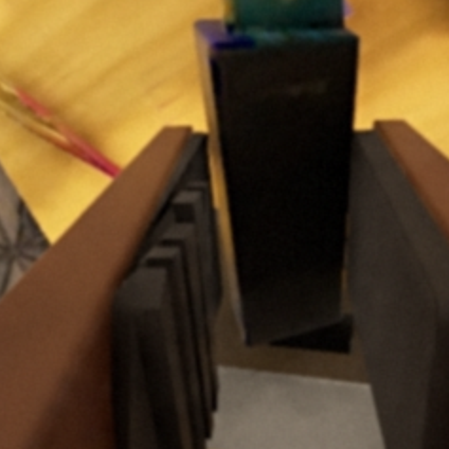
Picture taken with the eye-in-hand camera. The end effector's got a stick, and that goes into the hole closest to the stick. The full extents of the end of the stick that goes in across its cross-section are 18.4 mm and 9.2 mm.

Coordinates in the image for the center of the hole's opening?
(307, 328)

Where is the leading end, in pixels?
(286, 315)

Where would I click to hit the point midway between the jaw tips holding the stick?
(284, 212)

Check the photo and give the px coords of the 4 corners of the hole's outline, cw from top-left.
(265, 304), (353, 313), (354, 355), (258, 344)

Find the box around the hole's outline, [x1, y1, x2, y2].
[258, 304, 354, 355]

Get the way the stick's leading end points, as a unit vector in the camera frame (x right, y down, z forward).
[0.05, 0.83, 0.55]

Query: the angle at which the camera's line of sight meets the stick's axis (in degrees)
37.2 degrees

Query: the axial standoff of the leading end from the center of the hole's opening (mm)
12.2 mm

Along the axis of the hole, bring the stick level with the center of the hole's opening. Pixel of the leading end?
(288, 355)

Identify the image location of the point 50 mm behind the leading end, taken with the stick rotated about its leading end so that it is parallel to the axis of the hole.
(279, 56)

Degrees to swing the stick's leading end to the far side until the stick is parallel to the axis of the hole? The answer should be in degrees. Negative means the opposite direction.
-0.3

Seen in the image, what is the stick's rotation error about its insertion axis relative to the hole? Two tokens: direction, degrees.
anticlockwise 26.4

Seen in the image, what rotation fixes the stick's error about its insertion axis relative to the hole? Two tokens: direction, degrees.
clockwise 26.4

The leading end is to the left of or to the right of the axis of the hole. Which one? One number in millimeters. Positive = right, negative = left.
-3.9

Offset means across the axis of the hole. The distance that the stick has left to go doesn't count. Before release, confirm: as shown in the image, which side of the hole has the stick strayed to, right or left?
Left

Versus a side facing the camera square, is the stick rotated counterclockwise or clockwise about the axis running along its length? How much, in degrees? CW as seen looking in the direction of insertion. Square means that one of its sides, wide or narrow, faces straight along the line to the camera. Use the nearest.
Counterclockwise, 19.2 degrees

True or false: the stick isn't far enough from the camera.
True

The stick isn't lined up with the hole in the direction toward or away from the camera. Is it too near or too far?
Too near

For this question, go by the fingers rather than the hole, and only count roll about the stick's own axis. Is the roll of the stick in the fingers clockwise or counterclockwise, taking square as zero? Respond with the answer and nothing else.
Counterclockwise

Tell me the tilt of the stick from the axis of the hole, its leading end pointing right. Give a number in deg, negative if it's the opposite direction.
-0.5
